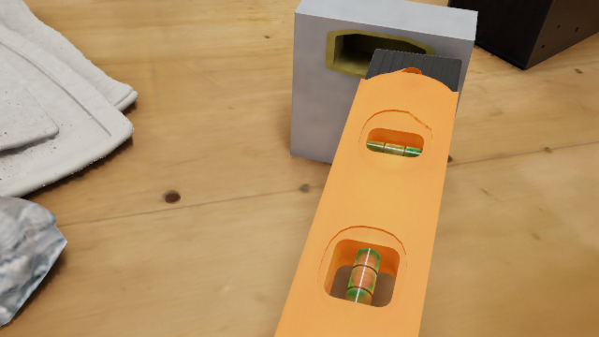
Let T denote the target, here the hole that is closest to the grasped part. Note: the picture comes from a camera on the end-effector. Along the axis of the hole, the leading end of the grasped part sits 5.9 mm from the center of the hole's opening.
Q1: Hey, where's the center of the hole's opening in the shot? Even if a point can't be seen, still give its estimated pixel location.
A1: (378, 57)
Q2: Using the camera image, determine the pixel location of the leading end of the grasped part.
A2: (417, 60)
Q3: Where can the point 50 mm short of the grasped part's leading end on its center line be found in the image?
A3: (398, 136)
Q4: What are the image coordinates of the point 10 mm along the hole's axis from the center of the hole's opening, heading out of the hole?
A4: (374, 67)
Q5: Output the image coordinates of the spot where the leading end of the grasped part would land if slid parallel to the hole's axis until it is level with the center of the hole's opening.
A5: (419, 53)
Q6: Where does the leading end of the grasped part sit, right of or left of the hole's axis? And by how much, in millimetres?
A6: Right, 17.7 mm
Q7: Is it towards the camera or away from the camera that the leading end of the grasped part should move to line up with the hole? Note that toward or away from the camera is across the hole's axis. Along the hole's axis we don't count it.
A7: Away
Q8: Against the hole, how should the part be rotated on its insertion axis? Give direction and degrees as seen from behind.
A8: Clockwise 3°
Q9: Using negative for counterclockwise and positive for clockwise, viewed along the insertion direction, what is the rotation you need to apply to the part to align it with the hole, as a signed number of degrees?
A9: +3°
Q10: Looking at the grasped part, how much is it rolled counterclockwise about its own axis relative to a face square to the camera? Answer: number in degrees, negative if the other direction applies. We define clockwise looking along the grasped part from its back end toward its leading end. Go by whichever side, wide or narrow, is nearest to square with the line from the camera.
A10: +6
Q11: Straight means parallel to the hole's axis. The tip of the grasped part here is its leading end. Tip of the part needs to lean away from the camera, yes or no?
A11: Yes
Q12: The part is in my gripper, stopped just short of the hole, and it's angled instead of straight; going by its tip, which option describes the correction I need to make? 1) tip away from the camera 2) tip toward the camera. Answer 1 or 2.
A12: 1
